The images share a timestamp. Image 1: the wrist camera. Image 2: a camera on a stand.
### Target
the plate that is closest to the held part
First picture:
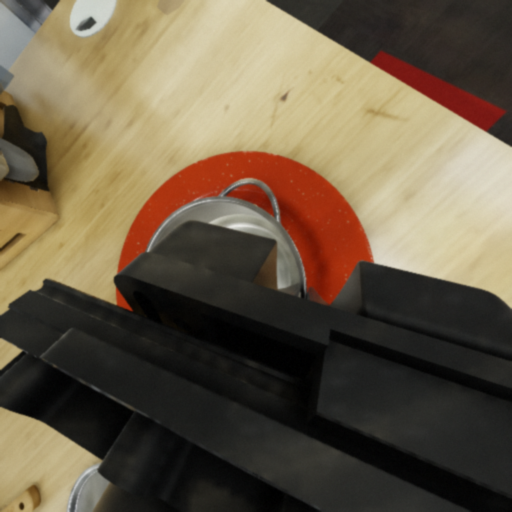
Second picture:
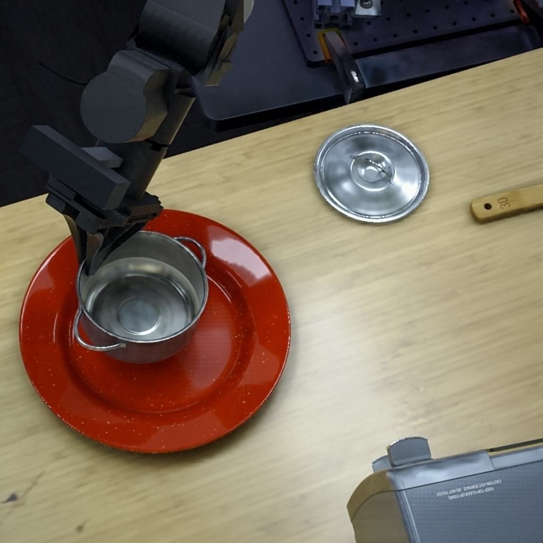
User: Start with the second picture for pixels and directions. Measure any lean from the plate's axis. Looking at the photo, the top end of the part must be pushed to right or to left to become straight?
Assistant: left
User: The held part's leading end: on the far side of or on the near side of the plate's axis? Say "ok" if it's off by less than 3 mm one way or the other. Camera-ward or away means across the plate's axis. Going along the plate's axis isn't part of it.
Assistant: far side
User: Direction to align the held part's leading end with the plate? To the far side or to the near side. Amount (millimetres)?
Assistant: near side, 6.0 mm
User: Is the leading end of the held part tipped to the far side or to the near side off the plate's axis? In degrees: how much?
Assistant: near side, 5°
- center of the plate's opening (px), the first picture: [226, 280]
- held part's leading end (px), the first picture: [241, 279]
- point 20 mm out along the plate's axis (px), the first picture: [217, 281]
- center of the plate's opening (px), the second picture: [155, 323]
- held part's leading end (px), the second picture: [138, 315]
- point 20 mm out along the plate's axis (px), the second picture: [155, 314]
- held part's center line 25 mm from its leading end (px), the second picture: [140, 301]
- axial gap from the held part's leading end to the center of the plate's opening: 5.0 mm
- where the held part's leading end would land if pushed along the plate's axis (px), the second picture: [138, 317]
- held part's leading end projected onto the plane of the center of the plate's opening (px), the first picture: [243, 279]
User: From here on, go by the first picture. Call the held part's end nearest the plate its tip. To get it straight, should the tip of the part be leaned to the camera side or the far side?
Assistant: Lean it 2° to the far side.
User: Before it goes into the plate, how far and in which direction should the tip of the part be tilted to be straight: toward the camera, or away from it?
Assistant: 2° away from the camera
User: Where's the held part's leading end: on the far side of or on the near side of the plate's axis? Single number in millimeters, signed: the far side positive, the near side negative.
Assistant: -17.2
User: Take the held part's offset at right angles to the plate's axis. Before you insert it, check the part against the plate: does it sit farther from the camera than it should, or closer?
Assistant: Closer
